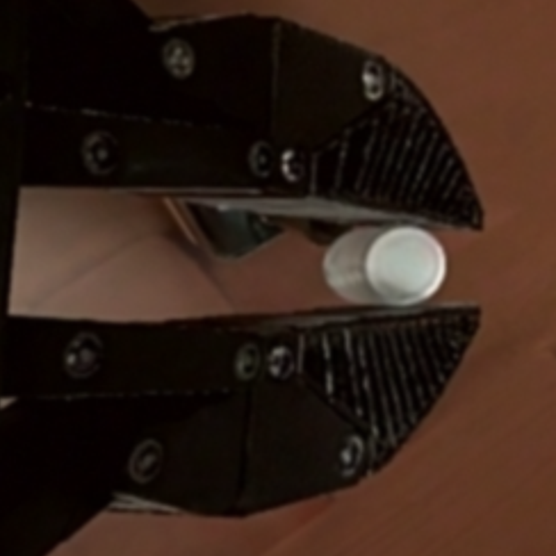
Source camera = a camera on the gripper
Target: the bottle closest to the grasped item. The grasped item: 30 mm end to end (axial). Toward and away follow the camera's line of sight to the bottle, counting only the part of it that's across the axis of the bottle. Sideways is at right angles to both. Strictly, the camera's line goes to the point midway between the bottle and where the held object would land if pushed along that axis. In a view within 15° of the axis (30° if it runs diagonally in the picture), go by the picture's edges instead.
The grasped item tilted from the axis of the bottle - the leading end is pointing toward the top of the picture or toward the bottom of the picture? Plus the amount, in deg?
down, 7 deg
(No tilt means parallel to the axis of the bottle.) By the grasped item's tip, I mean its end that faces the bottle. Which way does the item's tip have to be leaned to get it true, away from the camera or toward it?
Toward
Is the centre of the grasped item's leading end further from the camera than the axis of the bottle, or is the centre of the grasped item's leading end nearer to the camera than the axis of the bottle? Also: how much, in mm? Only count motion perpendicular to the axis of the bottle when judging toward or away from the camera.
further, 4.3 mm
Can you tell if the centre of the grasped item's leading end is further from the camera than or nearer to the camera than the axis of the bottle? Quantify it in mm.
further, 4.3 mm
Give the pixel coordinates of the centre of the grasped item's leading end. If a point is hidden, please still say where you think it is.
(363, 265)
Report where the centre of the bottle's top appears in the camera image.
(328, 221)
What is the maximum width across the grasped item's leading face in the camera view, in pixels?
78 px
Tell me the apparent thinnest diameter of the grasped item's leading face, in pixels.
73 px
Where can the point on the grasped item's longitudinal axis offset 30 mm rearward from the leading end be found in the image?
(405, 265)
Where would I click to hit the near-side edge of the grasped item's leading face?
(328, 250)
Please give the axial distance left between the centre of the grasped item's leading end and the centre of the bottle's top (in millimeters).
15.8 mm
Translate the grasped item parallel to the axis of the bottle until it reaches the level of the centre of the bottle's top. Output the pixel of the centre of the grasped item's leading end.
(332, 250)
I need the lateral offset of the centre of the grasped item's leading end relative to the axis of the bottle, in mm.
7.0 mm
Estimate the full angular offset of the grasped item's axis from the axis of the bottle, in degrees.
18 deg
